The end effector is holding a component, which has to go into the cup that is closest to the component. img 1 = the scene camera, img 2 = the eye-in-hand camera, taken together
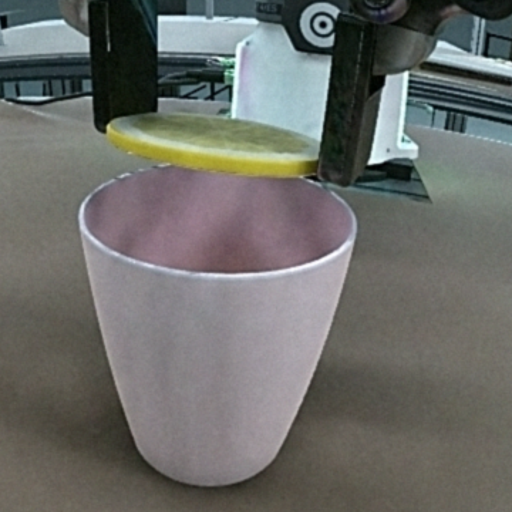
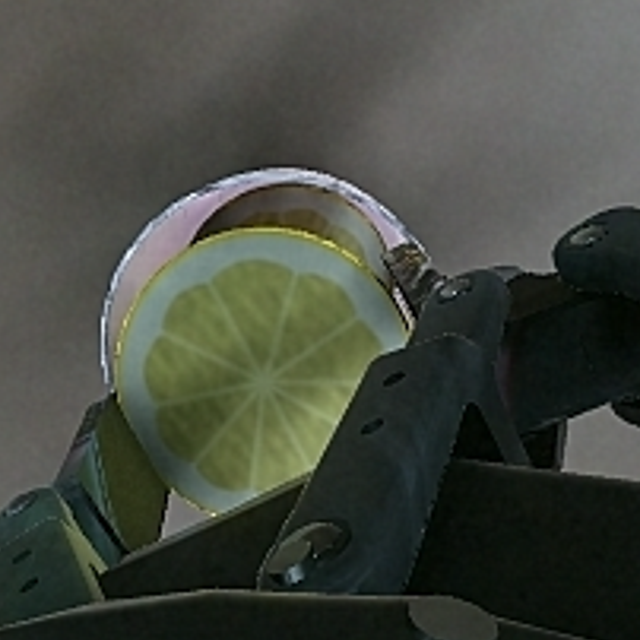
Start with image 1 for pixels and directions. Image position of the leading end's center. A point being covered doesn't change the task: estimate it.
(219, 145)

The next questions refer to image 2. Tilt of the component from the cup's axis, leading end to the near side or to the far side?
Far side

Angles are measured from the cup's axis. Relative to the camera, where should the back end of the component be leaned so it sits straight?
Away from the camera

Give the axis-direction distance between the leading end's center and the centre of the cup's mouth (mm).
16.5 mm

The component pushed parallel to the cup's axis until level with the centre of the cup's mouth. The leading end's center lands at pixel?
(272, 351)

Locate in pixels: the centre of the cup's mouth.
(275, 353)

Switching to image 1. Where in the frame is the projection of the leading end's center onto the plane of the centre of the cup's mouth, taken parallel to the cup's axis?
(217, 204)

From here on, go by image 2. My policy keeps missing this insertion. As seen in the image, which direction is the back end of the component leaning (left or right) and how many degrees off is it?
Left, 3 degrees

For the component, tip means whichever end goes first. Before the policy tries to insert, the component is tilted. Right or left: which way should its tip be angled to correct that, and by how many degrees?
Left, 3 degrees

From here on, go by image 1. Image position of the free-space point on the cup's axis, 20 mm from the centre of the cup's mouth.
(220, 133)

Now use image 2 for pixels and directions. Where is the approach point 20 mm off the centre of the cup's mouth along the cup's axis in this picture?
(268, 385)

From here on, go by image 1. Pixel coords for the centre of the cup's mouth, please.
(218, 205)

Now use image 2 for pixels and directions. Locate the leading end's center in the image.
(265, 378)

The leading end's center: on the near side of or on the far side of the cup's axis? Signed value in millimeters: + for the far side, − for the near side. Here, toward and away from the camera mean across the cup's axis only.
-0.1
